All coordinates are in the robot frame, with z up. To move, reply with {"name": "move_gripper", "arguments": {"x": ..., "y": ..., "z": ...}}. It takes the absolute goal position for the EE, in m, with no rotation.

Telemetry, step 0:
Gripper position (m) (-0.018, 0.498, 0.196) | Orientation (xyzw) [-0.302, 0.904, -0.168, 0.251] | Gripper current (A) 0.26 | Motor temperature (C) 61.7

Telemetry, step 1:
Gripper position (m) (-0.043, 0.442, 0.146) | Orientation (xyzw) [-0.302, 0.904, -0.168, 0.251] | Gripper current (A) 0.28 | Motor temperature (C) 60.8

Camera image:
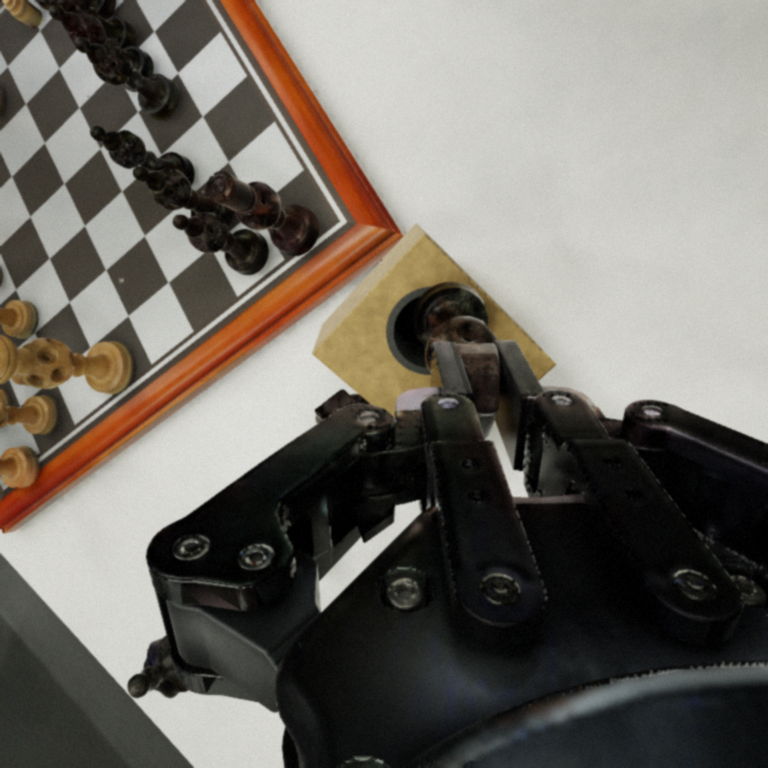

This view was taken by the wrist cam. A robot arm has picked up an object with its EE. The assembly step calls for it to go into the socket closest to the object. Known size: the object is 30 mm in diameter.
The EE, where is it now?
(-0.043, 0.442, 0.146)
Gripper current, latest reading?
0.28 A
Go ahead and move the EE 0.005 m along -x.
{"name": "move_gripper", "arguments": {"x": -0.048, "y": 0.442, "z": 0.146}}
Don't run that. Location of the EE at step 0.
(-0.018, 0.498, 0.196)
